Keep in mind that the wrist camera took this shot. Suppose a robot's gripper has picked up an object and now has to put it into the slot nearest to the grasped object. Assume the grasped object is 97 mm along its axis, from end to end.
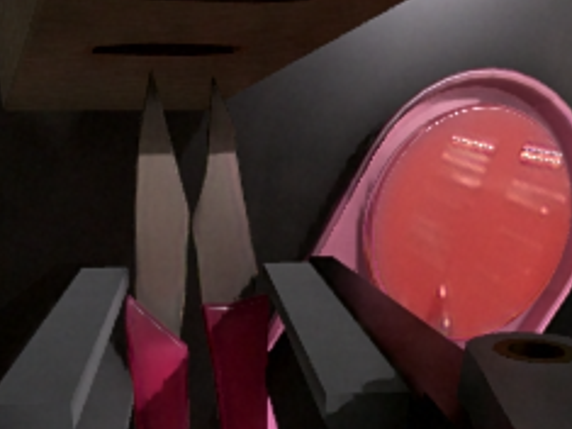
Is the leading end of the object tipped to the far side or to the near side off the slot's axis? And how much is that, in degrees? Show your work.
If it were straight, the object would be seen about 79° from end-on
It's seen about 79° from end-on
Its back end leans 79 - 79 = 0°
Answer: 0 deg
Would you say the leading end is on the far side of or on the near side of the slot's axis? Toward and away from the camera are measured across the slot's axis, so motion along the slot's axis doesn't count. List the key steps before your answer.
Leading end at (181, 69), slot at (168, 49)
Gap along the axis ≈ 3.0 mm
Pushed straight in, it lands at (180, 44)
Its miss has a component of 4.1 px to the near side
Scale that way ≈ 1.75 px/mm
Offset = 4.1 / 1.75 = 2.3 mm
Answer: Near side
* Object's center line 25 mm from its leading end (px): (193, 254)
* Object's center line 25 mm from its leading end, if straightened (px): (194, 254)
